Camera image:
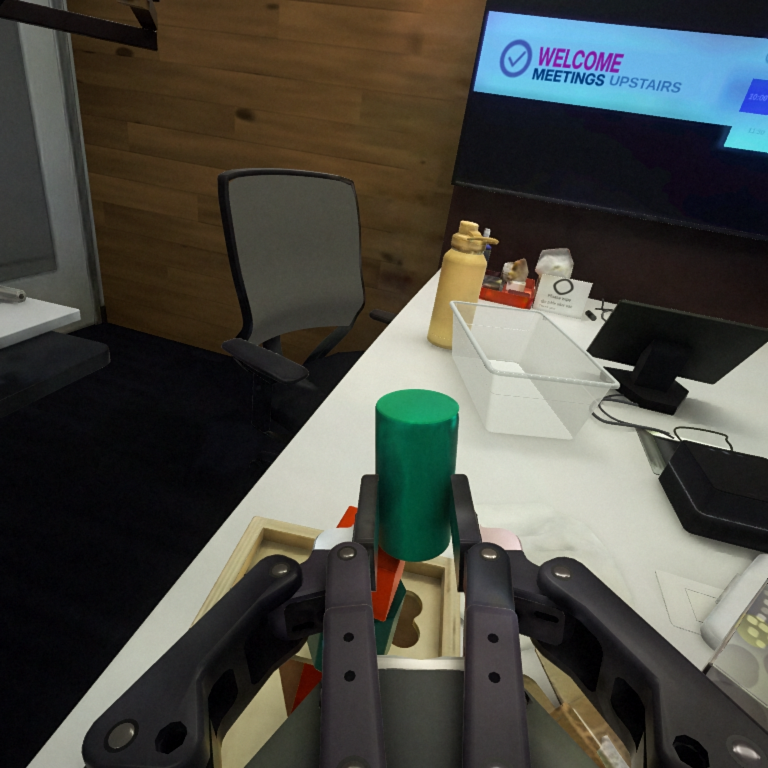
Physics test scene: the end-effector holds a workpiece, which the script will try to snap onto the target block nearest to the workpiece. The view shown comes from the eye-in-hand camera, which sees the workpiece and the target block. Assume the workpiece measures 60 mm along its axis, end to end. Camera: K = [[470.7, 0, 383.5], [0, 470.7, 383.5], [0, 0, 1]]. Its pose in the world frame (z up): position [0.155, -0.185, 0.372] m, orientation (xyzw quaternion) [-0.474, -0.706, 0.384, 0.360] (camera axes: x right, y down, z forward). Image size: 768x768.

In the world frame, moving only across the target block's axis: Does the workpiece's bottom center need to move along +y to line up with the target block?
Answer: No
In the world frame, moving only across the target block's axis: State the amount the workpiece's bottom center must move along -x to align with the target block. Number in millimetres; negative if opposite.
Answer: -4
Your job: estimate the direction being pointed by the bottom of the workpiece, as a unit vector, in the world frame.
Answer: [0.03, 0.16, -0.99]
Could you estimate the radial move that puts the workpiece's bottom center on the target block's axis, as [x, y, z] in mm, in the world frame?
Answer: [3.8, -16.7, 0.0]
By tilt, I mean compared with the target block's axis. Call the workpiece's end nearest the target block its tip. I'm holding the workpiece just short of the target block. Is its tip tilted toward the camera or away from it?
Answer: Toward the camera.
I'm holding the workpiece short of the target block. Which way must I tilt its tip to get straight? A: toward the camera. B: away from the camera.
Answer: B
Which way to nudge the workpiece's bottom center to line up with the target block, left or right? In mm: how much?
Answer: Left, 17 mm
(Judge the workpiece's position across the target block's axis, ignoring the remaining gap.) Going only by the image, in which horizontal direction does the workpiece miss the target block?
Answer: Rightward
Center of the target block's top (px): (370, 535)
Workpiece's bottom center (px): (412, 536)
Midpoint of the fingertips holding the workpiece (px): (415, 494)
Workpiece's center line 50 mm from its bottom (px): (416, 428)
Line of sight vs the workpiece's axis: 50 degrees
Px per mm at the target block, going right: 2.4
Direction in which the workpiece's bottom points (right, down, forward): [0.00, 0.92, 0.38]
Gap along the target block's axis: 3 mm
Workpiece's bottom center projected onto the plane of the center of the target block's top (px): (411, 542)
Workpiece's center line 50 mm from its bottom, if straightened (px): (436, 434)
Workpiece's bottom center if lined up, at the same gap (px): (371, 529)
